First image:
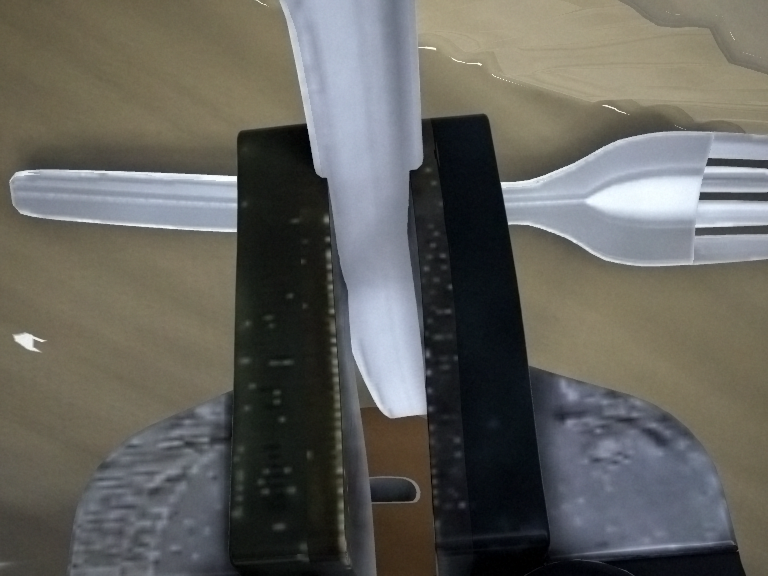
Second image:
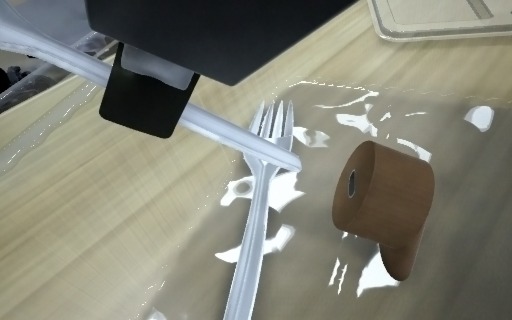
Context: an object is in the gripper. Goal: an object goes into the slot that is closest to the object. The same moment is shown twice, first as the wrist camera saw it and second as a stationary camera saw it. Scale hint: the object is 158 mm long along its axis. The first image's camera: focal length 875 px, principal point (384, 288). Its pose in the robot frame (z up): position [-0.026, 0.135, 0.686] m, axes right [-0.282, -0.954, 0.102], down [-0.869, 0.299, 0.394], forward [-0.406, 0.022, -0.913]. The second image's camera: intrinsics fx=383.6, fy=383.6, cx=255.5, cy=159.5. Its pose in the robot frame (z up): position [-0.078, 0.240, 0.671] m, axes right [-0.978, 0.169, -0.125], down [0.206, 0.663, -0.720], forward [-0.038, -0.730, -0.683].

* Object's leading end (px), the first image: (410, 411)
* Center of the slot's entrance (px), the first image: (382, 489)
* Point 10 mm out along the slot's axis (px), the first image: (389, 458)
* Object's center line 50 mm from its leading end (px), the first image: (374, 267)
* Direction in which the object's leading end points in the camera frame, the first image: [0.10, 0.43, 0.90]
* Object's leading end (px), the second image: (300, 165)
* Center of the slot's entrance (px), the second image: (351, 184)
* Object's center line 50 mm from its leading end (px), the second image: (176, 113)
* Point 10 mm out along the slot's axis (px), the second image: (326, 175)
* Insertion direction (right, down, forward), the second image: [0.94, 0.33, 0.08]
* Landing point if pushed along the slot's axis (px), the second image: (349, 183)
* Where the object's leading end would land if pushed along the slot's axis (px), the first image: (395, 477)

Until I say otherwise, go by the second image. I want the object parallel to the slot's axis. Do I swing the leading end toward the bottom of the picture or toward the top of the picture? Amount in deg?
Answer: Up, 3 deg

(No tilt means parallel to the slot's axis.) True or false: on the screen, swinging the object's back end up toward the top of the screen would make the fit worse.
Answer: True

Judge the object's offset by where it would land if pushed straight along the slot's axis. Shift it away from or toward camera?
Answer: Toward

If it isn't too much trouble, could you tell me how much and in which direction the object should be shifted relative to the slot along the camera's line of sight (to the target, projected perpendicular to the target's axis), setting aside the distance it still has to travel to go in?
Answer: 3.4 mm toward the camera

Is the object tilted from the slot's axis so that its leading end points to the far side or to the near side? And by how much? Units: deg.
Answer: Far side, 21 deg

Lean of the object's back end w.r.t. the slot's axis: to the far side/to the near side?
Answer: Near side

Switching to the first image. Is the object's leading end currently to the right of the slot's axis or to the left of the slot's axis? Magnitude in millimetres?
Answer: Right, 1.7 mm
